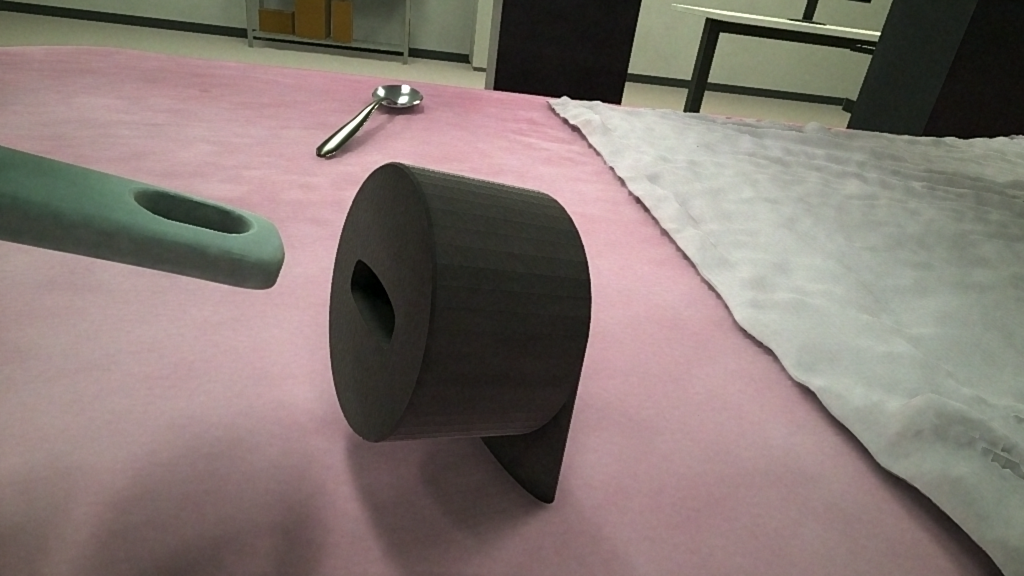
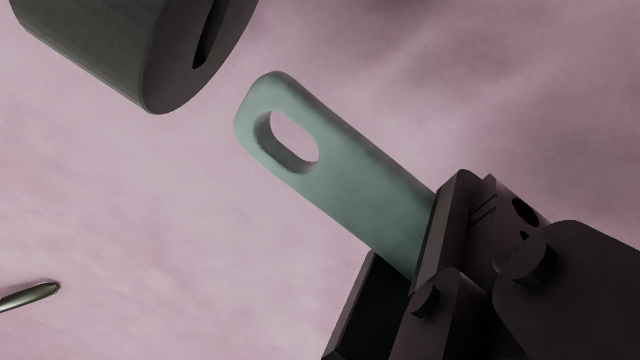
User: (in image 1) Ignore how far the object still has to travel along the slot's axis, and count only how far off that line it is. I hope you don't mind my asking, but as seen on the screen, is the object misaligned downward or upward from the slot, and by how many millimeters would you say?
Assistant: Upward, 6.6 mm
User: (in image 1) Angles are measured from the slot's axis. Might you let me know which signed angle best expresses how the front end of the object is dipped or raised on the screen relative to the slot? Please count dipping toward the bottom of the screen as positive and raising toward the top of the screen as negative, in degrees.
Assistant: +8°
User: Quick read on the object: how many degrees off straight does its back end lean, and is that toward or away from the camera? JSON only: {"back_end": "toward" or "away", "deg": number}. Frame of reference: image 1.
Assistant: {"back_end": "toward", "deg": 4}
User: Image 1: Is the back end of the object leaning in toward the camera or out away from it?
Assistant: toward
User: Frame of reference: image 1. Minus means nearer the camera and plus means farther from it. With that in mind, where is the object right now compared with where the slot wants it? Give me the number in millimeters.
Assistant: +7.9 mm
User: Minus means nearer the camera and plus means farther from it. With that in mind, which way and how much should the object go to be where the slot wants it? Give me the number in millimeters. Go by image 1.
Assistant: -7.9 mm
